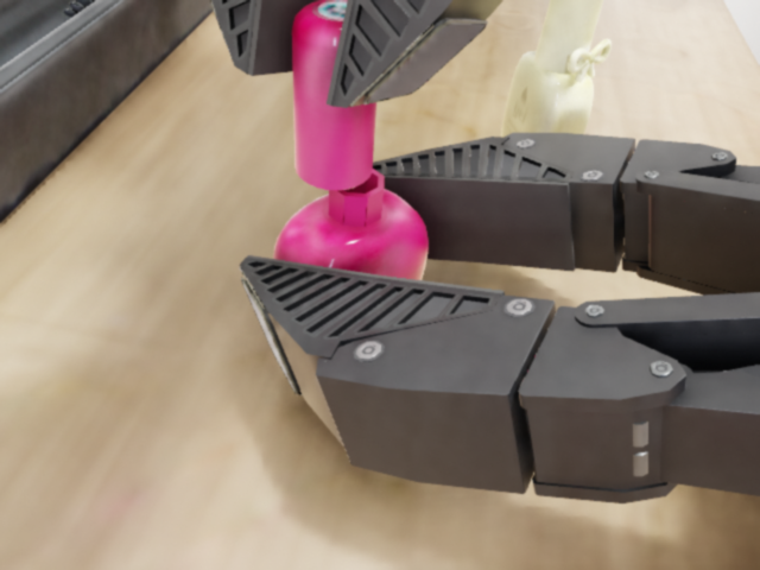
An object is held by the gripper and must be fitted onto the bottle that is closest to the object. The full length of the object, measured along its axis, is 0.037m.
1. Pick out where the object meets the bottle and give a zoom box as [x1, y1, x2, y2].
[190, 0, 460, 270]
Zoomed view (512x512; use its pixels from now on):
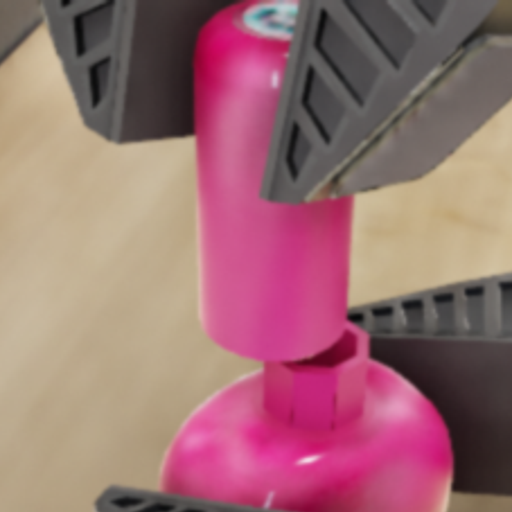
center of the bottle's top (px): (317, 342)
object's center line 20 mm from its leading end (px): (276, 170)
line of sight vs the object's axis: 55°
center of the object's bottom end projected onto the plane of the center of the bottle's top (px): (273, 331)
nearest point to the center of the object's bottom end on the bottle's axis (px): (318, 331)
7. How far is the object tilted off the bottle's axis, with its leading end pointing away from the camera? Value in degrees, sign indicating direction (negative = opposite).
+1
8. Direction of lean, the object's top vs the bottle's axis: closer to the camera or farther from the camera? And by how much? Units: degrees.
1° closer
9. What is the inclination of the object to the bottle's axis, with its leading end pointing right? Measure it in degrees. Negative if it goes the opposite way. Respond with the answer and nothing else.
0
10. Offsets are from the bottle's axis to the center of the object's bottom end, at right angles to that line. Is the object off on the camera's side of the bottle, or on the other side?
the other side
